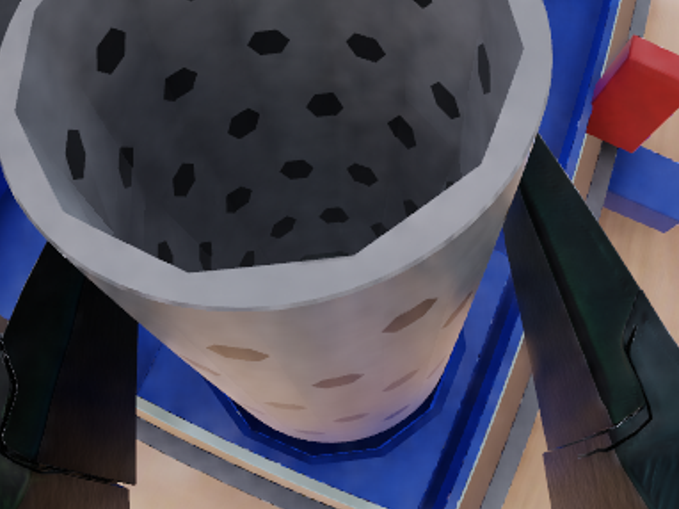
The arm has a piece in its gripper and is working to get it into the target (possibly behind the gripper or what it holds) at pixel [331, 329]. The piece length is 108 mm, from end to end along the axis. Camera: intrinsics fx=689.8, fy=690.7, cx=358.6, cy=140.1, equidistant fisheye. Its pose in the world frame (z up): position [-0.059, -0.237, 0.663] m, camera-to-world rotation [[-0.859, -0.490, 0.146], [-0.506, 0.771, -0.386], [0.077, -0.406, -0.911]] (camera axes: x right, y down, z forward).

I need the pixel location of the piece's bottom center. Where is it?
[331, 321]
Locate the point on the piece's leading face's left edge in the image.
[212, 321]
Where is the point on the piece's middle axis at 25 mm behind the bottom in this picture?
[322, 289]
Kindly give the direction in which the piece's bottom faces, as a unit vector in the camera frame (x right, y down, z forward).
[0.03, 0.51, 0.86]
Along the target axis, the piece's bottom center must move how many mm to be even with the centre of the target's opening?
Can't tell exactly from nearly end-on: about 0 to 17 mm. A side view would settle it.
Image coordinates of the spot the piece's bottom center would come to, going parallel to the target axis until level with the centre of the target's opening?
[330, 326]
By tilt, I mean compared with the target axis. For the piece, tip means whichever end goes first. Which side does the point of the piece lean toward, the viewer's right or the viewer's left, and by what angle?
The viewer's right, 6°
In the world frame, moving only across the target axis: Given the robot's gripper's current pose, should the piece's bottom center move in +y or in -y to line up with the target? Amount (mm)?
1 mm +y
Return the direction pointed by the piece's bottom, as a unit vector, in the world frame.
[-0.15, 0.04, -0.99]
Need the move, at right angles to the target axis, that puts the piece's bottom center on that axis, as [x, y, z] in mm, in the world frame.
[-0.7, 0.5, 0.0]
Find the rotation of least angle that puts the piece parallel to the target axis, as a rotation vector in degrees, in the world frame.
[-2, -9, 0]
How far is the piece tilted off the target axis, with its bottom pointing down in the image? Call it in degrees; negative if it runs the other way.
6
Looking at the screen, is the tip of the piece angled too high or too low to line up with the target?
Too low
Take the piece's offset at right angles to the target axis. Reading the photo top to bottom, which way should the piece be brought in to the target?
Toward the bottom
